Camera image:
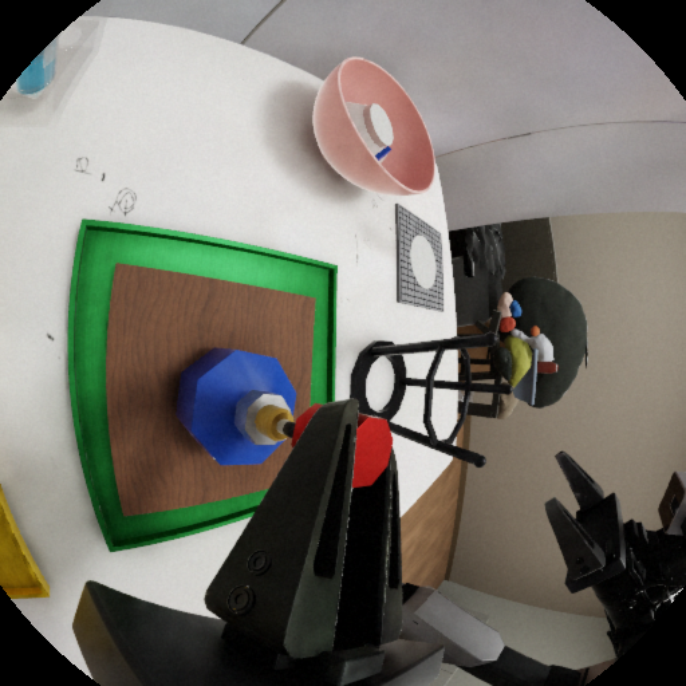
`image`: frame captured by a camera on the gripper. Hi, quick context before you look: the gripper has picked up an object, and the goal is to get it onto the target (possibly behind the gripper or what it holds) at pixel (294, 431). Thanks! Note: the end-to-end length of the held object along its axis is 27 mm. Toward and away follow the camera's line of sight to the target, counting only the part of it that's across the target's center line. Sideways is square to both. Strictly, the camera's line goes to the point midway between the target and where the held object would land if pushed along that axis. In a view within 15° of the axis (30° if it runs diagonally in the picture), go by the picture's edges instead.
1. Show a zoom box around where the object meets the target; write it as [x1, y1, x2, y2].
[270, 380, 410, 520]
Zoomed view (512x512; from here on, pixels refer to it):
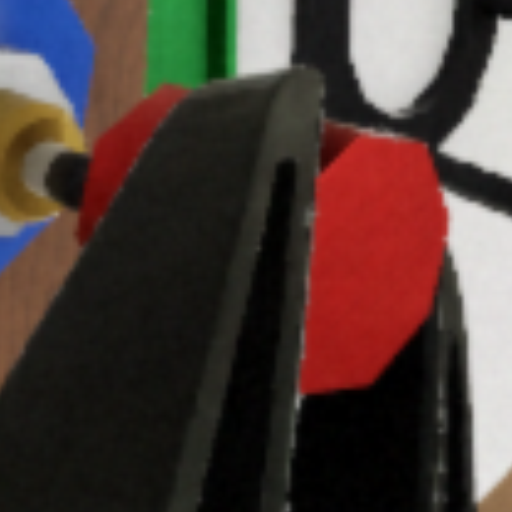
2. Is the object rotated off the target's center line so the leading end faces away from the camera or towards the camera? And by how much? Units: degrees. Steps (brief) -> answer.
If it were straight, the object would be seen about 45° from end-on
It's seen about 43° from end-on
Its rear end leans 45 - 43 = 2° towards the camera, so its leading end points away from the camera
Answer: away, 2°
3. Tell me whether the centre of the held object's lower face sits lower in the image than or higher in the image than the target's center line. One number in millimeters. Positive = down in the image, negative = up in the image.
-2.3
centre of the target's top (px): [88, 185]
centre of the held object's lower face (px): [172, 197]
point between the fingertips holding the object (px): [335, 178]
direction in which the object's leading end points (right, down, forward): [-0.70, -0.02, 0.72]
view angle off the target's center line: 40°
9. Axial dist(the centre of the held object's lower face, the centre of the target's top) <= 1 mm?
no
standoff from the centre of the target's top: 16.3 mm
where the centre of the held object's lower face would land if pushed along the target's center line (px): [81, 162]
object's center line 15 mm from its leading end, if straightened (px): [275, 233]
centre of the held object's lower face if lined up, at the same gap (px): [179, 222]
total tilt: 2°
